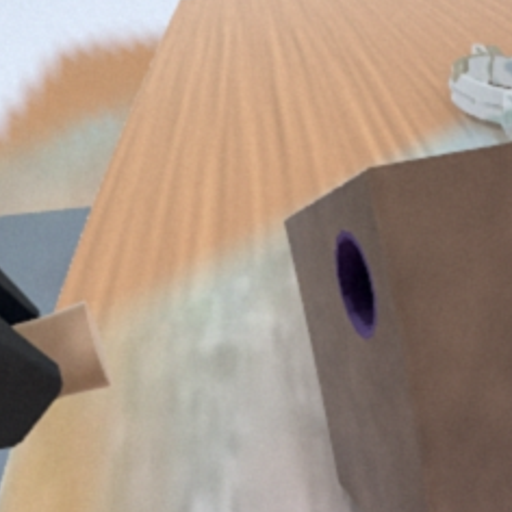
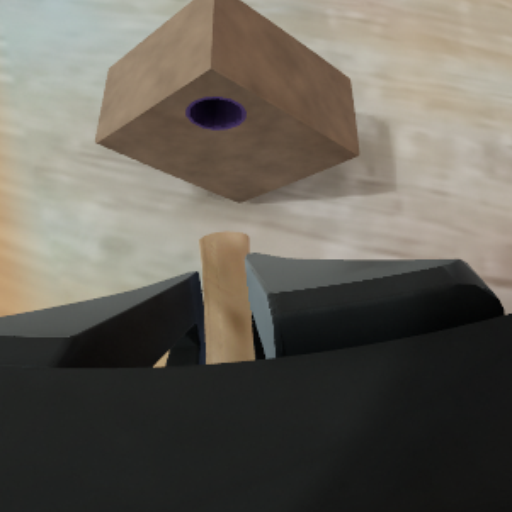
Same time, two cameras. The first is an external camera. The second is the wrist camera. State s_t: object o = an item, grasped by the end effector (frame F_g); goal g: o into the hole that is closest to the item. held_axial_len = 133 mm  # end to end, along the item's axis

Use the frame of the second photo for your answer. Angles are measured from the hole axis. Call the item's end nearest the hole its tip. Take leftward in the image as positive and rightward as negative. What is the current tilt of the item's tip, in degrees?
7°
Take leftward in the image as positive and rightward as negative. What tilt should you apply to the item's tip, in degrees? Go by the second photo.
-7°
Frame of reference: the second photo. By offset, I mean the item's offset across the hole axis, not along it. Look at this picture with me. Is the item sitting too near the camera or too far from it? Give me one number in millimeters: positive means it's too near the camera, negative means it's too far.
+5 mm
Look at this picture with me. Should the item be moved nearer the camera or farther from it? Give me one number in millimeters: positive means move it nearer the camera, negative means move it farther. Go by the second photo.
-5 mm
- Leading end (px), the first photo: [98, 343]
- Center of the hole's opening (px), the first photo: [354, 285]
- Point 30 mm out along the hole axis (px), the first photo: [155, 331]
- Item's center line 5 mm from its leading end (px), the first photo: [63, 354]
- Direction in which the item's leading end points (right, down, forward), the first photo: [0.94, -0.29, 0.17]
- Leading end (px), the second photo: [224, 240]
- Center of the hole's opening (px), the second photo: [216, 114]
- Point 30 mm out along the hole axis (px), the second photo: [210, 217]
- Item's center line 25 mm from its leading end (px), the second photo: [231, 347]
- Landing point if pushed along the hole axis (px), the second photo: [229, 105]
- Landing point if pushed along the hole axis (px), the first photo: [366, 282]
